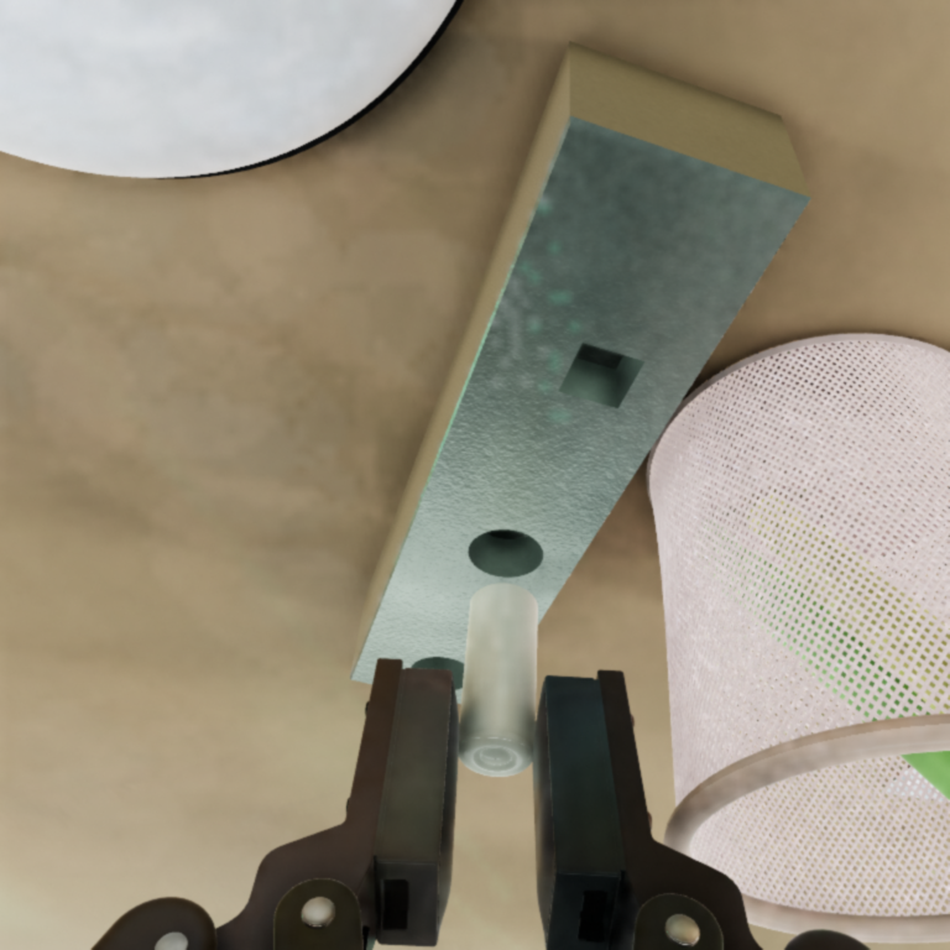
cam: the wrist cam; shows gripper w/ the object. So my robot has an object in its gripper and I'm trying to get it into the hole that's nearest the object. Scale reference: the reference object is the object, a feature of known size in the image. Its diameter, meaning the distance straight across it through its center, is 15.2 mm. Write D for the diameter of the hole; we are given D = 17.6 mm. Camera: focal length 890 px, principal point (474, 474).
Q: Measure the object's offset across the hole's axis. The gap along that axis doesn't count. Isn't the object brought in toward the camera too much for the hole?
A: No
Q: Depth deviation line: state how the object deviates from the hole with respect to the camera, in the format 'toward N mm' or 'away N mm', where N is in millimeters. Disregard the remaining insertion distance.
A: away 2 mm
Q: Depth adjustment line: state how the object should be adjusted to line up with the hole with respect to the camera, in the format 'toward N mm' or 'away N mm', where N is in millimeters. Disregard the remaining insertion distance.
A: toward 2 mm
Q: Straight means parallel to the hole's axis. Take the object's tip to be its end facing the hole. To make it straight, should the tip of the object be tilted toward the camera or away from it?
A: The tip should be tilted 5° toward the camera.
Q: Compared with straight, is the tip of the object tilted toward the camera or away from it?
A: The tip is tilted 5° away from the camera.
